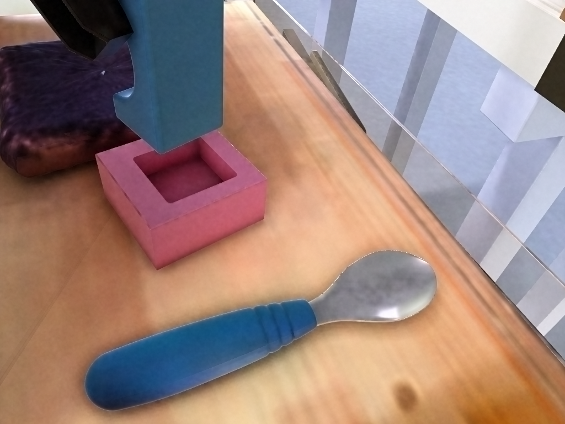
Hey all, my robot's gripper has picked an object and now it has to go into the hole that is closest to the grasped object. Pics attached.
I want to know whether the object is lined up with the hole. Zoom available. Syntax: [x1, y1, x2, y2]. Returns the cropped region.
[40, 0, 380, 340]
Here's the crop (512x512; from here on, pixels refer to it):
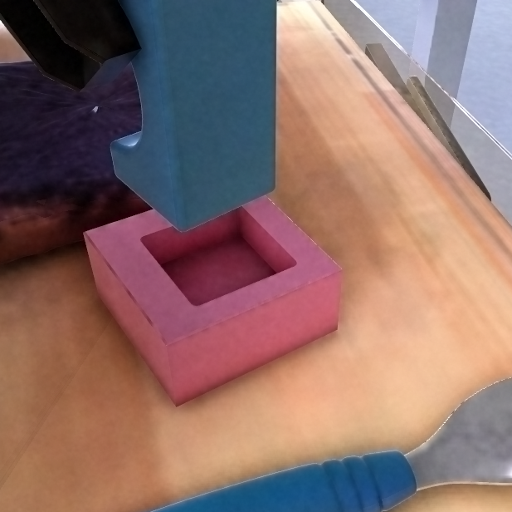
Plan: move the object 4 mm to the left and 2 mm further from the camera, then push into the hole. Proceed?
Not yet. That move goes the wrong way. Roll the object 7° clockwise, as seen from its back end. Shift the object 4 mm to the right and 2 mm further from the camera. Then guide it straight in.
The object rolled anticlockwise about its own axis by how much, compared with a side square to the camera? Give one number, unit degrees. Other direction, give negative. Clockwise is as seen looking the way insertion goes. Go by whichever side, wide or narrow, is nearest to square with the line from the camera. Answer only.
32
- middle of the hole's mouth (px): (218, 251)
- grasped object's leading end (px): (196, 184)
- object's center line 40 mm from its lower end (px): (182, 32)
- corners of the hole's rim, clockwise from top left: (138, 238), (238, 203), (299, 264), (194, 307)
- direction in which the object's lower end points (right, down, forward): [-0.10, 0.69, 0.72]
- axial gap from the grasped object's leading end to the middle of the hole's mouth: 24 mm
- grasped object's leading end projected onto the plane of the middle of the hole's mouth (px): (203, 256)
